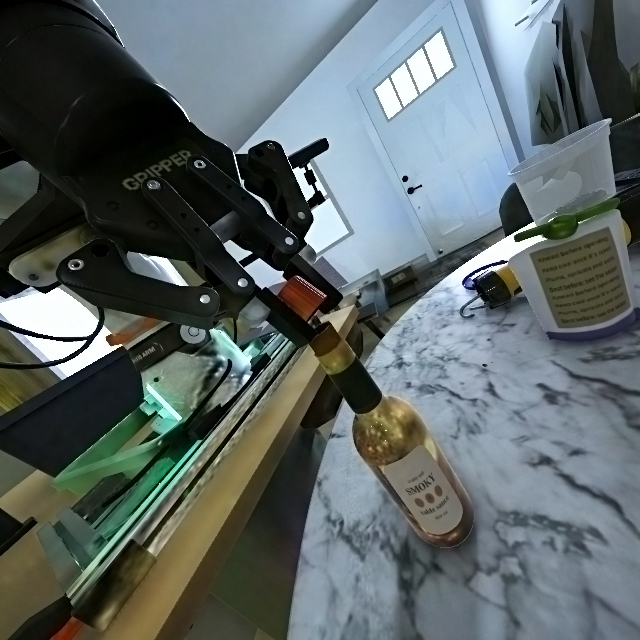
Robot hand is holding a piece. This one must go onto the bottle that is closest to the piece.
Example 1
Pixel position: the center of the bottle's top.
(317, 330)
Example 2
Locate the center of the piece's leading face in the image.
(314, 312)
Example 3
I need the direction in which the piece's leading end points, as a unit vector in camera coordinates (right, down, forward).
[0.78, 0.63, -0.03]
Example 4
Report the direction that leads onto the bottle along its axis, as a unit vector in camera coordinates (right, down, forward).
[0.54, 0.80, 0.26]
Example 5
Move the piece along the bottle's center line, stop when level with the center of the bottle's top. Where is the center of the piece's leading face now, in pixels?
(324, 327)
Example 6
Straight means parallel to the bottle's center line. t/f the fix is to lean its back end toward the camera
true
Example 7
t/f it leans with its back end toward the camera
false
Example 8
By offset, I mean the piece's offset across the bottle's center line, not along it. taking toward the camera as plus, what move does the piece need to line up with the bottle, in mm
-4.0 mm
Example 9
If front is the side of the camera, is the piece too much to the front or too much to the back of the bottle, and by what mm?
Too much to the front, 4.0 mm.
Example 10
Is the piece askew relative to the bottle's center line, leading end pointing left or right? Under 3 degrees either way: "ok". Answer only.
Right
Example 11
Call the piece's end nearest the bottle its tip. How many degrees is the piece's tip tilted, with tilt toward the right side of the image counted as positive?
16.7°
